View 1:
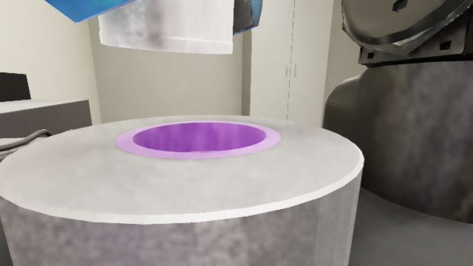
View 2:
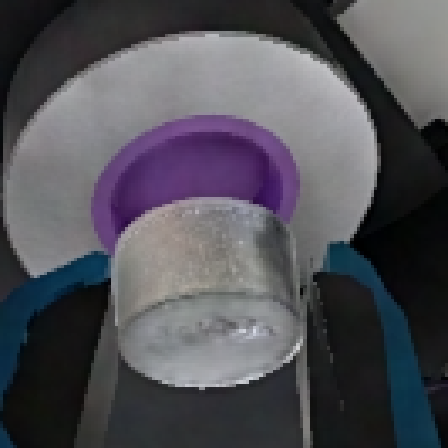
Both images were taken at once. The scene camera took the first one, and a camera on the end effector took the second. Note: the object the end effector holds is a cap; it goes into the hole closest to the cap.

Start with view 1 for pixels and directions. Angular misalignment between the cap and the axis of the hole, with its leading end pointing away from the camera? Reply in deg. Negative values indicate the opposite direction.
+11
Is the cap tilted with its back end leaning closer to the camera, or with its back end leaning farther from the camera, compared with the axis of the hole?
closer
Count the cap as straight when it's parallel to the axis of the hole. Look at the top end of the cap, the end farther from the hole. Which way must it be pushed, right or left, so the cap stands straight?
Left
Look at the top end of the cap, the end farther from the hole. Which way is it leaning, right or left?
Right
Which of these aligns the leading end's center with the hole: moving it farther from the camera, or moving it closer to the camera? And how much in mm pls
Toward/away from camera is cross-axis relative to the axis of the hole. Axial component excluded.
closer, 3.0 mm
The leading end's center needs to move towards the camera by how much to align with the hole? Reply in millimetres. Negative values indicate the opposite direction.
+3.0
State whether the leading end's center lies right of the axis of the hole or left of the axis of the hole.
left
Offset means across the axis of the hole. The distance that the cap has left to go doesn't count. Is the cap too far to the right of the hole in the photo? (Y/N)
N
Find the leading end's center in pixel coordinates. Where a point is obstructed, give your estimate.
(172, 48)
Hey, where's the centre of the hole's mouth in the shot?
(202, 132)
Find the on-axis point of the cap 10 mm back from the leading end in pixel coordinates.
(170, 14)
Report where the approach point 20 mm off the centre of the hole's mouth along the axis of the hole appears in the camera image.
(201, 75)
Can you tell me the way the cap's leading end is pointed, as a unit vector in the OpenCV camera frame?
[-0.08, 0.92, 0.39]
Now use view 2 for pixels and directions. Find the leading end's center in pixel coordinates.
(205, 256)
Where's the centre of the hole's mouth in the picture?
(197, 204)
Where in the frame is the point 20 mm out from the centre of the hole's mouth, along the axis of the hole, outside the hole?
(212, 256)
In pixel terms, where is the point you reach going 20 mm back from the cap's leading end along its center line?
(210, 331)
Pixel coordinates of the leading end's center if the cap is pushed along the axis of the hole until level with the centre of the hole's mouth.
(183, 178)
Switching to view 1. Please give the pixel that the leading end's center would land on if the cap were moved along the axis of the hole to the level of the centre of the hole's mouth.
(176, 132)
